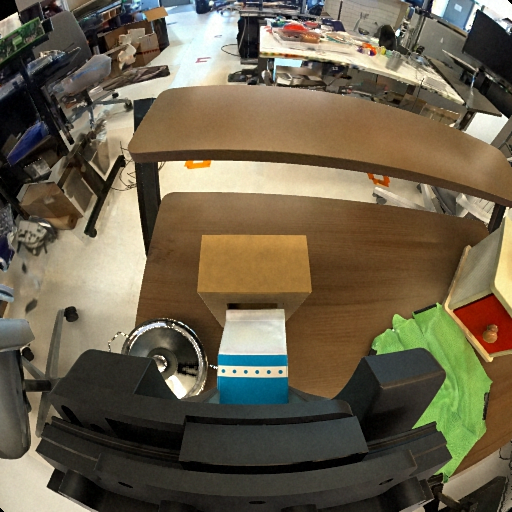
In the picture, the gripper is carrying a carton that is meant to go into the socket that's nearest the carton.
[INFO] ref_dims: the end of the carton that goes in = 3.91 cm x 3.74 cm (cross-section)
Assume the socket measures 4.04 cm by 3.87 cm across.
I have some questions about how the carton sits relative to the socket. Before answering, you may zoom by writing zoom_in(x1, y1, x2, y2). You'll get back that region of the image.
zoom_in(170, 260, 350, 440)
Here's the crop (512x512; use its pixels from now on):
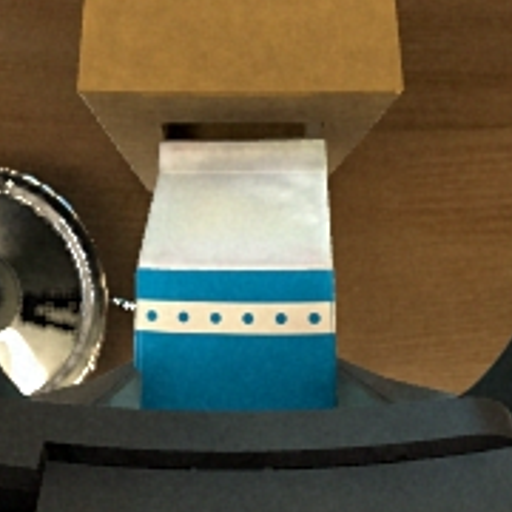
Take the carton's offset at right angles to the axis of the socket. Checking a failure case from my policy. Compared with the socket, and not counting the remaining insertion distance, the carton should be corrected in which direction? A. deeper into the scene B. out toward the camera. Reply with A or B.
A
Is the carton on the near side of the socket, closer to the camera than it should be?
Yes
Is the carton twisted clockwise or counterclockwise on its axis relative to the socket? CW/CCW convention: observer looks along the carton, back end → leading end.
counterclockwise
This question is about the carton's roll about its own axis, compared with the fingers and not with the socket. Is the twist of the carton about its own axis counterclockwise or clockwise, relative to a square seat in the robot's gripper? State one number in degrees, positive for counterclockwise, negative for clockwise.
+8
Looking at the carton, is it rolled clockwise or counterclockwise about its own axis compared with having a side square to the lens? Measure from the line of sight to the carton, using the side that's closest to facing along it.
counterclockwise
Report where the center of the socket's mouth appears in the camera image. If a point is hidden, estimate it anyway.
(239, 140)
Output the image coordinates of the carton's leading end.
(241, 139)
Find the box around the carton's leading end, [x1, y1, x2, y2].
[159, 134, 323, 142]
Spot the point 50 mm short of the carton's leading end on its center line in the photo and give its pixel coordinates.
(242, 359)
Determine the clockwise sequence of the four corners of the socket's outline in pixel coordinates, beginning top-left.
(156, 122), (325, 122), (307, 153), (168, 153)
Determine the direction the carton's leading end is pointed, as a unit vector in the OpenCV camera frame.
[-0.01, -0.91, 0.41]
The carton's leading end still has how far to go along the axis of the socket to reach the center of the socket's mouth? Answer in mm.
5.2 mm
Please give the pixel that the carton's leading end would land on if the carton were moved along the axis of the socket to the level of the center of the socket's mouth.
(241, 117)
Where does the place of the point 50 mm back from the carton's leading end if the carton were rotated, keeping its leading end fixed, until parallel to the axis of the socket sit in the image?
(243, 359)
